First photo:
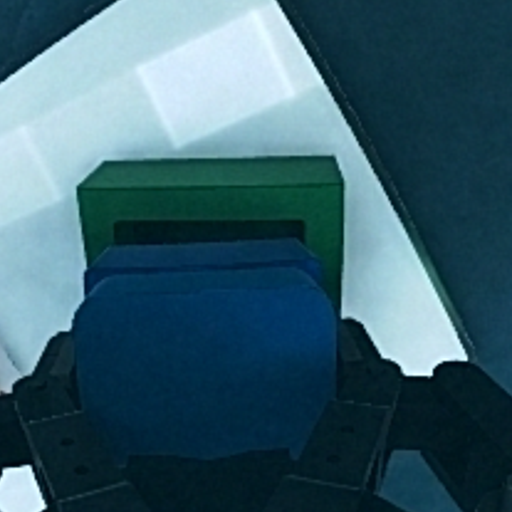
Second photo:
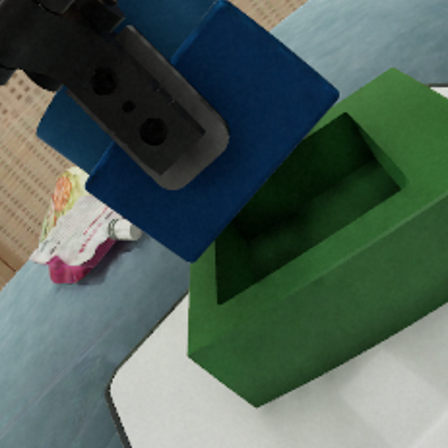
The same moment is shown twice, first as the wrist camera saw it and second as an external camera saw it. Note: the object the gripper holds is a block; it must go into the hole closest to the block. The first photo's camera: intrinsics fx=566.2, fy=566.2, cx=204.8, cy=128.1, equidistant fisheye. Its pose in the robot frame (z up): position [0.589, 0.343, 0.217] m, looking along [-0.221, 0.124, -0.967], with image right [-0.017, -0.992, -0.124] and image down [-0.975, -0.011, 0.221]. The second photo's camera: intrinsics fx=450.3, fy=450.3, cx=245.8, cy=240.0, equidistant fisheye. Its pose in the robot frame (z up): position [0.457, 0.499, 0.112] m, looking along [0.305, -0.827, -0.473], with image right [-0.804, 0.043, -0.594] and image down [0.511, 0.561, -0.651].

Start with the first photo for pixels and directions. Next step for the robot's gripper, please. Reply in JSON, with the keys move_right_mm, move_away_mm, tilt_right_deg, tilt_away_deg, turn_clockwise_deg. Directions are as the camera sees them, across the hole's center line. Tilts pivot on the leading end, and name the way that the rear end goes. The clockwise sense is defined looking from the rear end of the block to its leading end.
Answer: {"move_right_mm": -0.3, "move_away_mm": -0.2, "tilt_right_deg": -4, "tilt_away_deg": 16, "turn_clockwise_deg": 0}
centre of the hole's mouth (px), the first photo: (212, 305)
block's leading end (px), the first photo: (206, 334)
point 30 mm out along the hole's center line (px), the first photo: (201, 353)
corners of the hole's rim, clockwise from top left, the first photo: (112, 220), (306, 219), (303, 378), (133, 374)
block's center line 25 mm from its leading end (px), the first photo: (207, 361)
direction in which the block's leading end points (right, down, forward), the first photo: [0.00, 0.03, 1.00]
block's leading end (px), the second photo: (261, 154)
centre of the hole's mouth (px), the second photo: (291, 194)
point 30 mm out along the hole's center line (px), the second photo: (238, 128)
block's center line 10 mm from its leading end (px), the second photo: (237, 135)
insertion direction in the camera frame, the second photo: [0.59, 0.65, 0.47]
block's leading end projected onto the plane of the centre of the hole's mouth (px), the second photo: (292, 193)
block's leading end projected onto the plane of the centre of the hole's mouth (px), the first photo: (213, 306)
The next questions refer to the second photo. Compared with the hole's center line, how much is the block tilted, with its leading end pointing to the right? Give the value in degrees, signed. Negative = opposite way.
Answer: 13
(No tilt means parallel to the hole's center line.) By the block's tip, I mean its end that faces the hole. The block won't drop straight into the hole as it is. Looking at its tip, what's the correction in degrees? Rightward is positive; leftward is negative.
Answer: -13°
